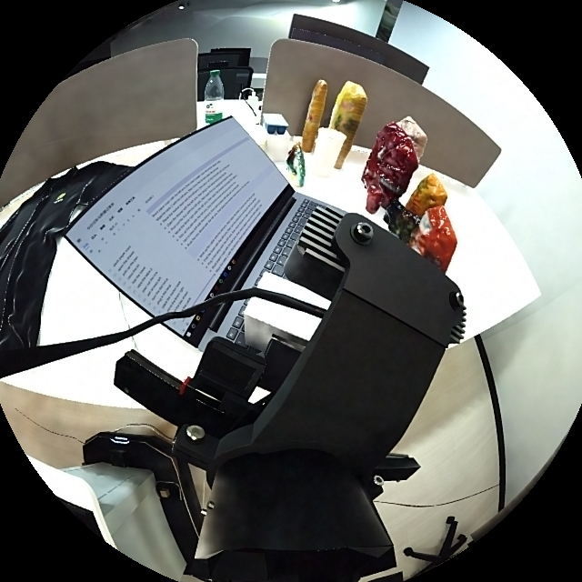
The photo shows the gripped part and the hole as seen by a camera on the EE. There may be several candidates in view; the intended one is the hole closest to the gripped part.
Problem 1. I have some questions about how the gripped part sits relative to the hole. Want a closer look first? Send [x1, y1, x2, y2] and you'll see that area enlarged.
[240, 310, 340, 410]
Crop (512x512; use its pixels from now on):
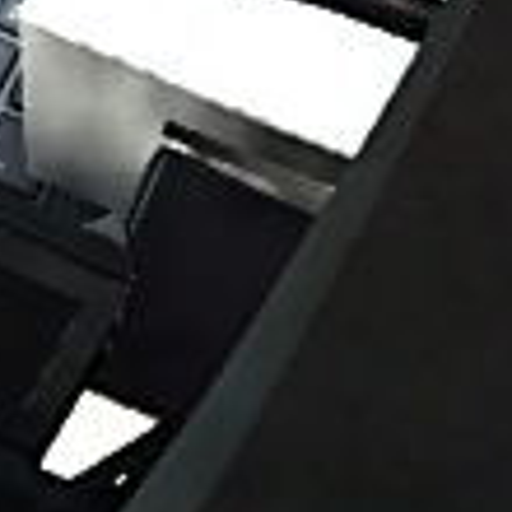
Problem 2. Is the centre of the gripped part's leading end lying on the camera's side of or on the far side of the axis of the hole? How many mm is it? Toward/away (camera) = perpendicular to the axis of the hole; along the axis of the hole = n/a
Unclear from this view: somewhere between 11.0 mm to the camera's side and 0.0 mm. A closer look or another angle would help.
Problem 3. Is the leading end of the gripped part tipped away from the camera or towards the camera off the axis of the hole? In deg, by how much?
Away, 7°
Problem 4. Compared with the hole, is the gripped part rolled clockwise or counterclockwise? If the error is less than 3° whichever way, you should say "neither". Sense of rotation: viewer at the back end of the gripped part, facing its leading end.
Clockwise
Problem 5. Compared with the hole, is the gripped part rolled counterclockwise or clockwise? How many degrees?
Clockwise, 9°
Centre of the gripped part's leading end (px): [259, 198]
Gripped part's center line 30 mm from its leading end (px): [197, 366]
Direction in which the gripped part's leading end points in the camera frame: [0.31, -0.73, 0.61]
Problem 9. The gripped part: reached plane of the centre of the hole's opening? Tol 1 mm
No
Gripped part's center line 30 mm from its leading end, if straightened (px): [193, 369]
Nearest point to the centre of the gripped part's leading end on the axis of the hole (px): [257, 206]
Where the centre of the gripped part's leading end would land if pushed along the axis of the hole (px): [273, 164]
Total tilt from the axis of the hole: 7°
